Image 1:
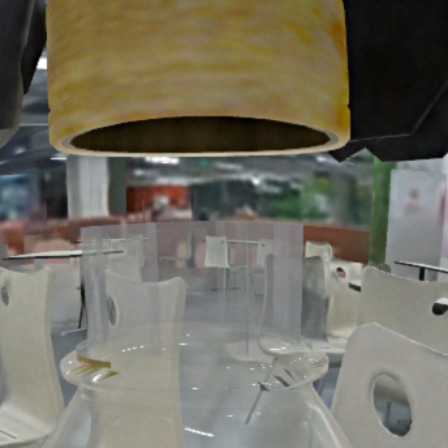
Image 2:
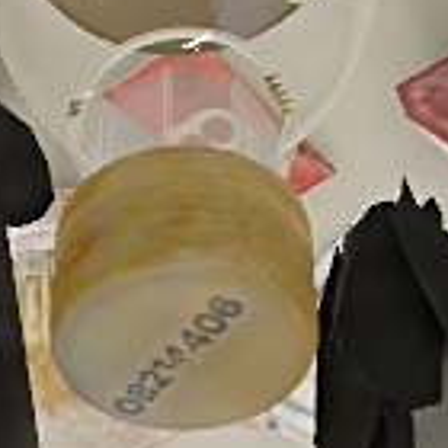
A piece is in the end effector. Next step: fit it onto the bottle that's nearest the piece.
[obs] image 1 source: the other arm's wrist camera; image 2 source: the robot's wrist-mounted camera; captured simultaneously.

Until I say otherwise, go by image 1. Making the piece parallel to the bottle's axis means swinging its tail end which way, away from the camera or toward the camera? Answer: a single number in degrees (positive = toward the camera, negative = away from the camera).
2

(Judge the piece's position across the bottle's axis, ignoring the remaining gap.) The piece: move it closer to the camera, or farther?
Farther

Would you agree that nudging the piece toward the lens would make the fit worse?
Yes
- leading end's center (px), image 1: (200, 140)
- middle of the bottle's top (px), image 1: (190, 220)
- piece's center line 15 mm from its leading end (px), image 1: (195, 11)
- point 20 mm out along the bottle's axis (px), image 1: (185, 49)
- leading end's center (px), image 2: (182, 242)
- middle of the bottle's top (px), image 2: (185, 213)
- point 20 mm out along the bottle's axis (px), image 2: (185, 335)
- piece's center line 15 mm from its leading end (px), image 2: (183, 342)
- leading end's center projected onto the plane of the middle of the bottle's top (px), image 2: (182, 192)
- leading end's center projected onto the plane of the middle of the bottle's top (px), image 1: (201, 220)
